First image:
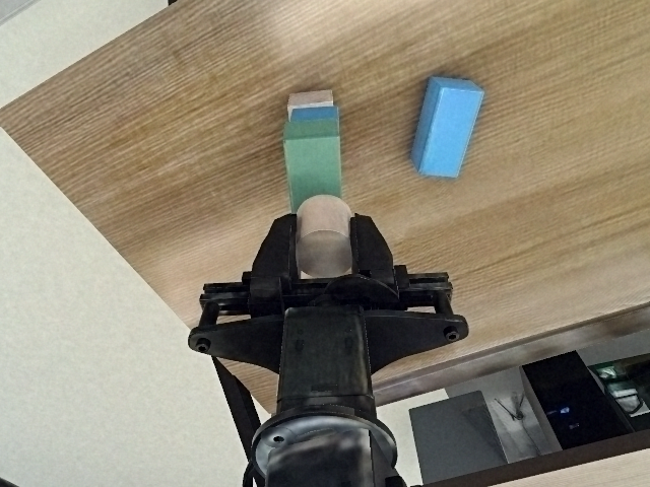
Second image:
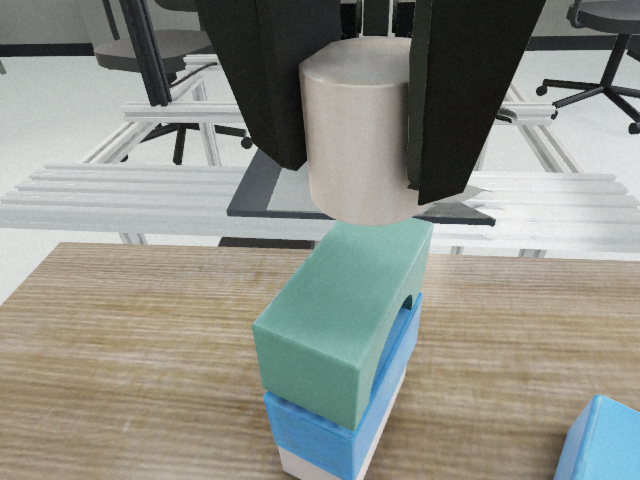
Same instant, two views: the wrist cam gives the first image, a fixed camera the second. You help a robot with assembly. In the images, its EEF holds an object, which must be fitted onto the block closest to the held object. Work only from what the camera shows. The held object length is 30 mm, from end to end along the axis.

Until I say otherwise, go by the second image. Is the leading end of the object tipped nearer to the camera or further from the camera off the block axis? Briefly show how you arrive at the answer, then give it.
Leading end at (370, 189)
30 mm back along its center line: (372, 57)
If it were straight, that would be at (376, 55)
The difference has a component of 1.9 px nearer to the camera
At about 1.45 px/mm, that's 1.9 / 1.45 = 1.3 mm
Its tail end leans asin(1.3 / 30) = 2° that way, so its leading end points further from the camera
So: further
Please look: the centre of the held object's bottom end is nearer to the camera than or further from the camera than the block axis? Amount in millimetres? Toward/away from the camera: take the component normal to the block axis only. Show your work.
The second image: leading end at (370, 189), block at (354, 266)
The first image: leading end at (324, 218), block at (315, 190)
Let g be the gap along the axis, d the offset away from the second image's camera, and s the offset to the right in the second image
s ≈ 3.6 mm
In the second image it looks 18.4 mm out along the axis: 0.74 g + 0.67 d - 0.01 s = 18.4
In the first image it looks 14.0 mm out along the axis: 0.46 g - 0.79 d - 0.41 s = 14.0
Solving: g = 27.9 mm, d = -3.3 mm
So: nearer, 3.3 mm
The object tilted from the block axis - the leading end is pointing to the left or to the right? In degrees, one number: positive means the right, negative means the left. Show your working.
Leading end at (370, 189)
30 mm back along its center line: (372, 57)
If it were straight, that would be at (376, 55)
The difference has a component of 3.3 px to the left
At about 5.25 px/mm, that's 3.3 / 5.25 = 0.6 mm
Its tail end leans asin(0.6 / 30) = 1° that way, so its leading end points to the right
So: 1
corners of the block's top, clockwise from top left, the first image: (282, 139), (340, 135), (343, 234), (294, 237)
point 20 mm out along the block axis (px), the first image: (315, 208)
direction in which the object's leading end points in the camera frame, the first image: [-0.01, -0.61, 0.79]
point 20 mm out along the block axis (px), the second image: (355, 208)
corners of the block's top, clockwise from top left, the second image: (350, 200), (435, 221), (359, 369), (249, 323)
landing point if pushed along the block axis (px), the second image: (366, 274)
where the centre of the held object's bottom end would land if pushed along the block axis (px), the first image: (323, 192)
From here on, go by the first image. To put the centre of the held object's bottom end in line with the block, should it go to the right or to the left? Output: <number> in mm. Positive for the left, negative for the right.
4.7
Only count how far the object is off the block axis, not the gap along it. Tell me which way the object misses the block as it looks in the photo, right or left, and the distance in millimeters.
Right, 4.7 millimeters
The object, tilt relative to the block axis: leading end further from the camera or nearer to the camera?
nearer
